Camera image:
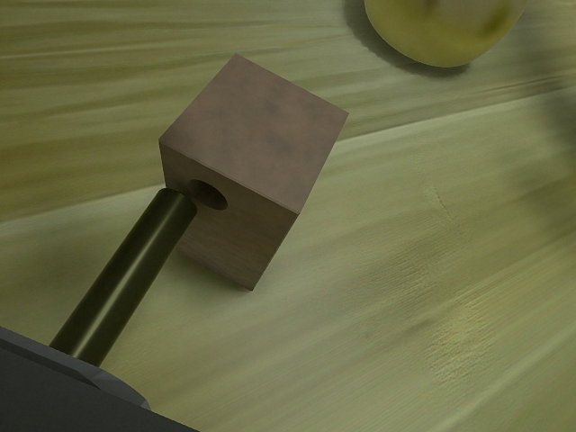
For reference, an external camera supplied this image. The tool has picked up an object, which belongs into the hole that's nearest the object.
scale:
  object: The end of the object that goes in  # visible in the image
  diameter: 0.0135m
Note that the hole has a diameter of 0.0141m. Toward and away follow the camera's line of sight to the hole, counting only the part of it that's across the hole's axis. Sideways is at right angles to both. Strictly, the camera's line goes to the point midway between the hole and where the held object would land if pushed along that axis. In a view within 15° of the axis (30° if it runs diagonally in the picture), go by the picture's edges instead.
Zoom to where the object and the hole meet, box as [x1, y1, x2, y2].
[60, 150, 270, 360]
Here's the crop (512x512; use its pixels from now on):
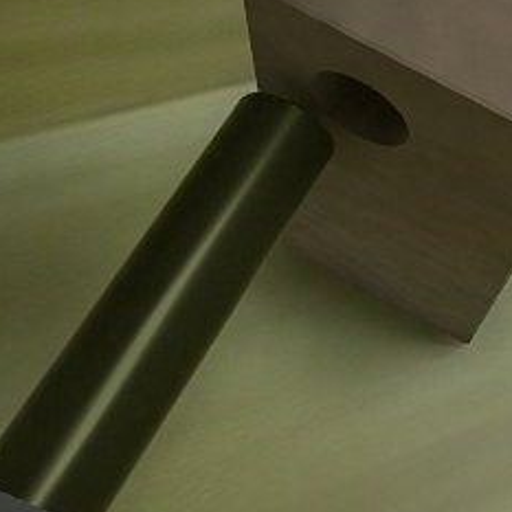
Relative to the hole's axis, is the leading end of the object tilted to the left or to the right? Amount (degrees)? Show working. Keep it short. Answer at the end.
Leading end at (289, 124)
30 mm back along its center line: (156, 326)
If it were straight, that would be at (141, 323)
The difference has a component of 15.0 px to the right
At about 9.33 px/mm, that's 15.0 / 9.33 = 1.6 mm
Its rear end leans asin(1.6 / 30) = 3° that way, so its leading end points to the left
Final answer: 3° left
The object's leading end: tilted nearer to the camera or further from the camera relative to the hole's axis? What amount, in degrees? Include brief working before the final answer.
Leading end at (289, 124)
30 mm back along its center line: (156, 326)
If it were straight, that would be at (141, 323)
The difference has a component of 2.9 px nearer to the camera
At about 1.18 px/mm, that's 2.9 / 1.18 = 2.5 mm
Its rear end leans asin(2.5 / 30) = 5° that way, so its leading end points further from the camera
Final answer: 5° further
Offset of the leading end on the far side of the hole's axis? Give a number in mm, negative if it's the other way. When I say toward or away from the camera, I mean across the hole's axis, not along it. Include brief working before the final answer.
Leading end at (289, 124), hole at (358, 110)
Gap along the axis ≈ 3.2 mm
Pushed straight in, it lands at (303, 105)
Its miss has a component of 27.7 px further from the camera
Scale that way ≈ 3.23 px/mm
Offset = 27.7 / 3.23 = 8.6 mm
Final answer: 8.6
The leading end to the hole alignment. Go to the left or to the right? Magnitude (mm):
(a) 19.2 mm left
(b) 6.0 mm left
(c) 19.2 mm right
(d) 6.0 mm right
d
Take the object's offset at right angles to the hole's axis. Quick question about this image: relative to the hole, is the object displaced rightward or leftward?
It's displaced leftward.
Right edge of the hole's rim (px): (405, 142)
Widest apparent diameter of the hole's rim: 115 px
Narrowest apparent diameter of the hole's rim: 49 px
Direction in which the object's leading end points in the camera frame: [0.31, -0.78, 0.55]
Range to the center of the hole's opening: 10.6 cm
